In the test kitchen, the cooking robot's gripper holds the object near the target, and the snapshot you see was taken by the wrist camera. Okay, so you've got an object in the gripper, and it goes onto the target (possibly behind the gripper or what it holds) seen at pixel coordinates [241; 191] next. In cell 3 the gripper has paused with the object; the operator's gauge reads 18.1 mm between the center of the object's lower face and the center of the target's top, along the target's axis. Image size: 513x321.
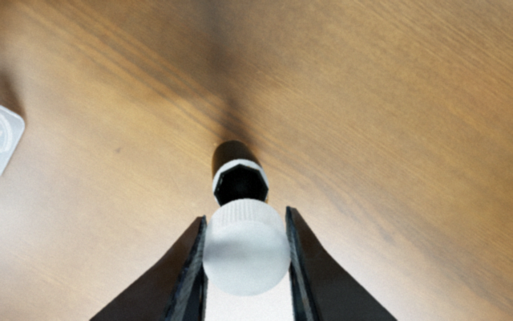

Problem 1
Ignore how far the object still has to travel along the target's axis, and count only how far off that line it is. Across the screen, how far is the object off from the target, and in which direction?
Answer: 1 mm to the right
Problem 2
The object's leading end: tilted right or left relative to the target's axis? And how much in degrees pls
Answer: 0.4° left
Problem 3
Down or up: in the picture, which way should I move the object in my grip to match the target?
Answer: up
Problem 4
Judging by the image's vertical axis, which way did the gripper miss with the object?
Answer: Down
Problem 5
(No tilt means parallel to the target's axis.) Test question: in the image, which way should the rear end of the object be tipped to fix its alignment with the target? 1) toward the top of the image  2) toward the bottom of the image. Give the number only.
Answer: 1
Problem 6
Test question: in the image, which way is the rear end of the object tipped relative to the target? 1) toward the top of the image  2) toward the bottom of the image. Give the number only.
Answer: 2
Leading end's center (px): (245, 234)
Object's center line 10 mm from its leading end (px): (246, 250)
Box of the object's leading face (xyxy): [206, 198, 284, 267]
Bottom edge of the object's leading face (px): (245, 267)
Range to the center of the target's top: 11.9 cm
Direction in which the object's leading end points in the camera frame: [-0.08, -0.27, 0.96]
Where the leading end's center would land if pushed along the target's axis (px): (244, 222)
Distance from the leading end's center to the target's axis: 15 mm
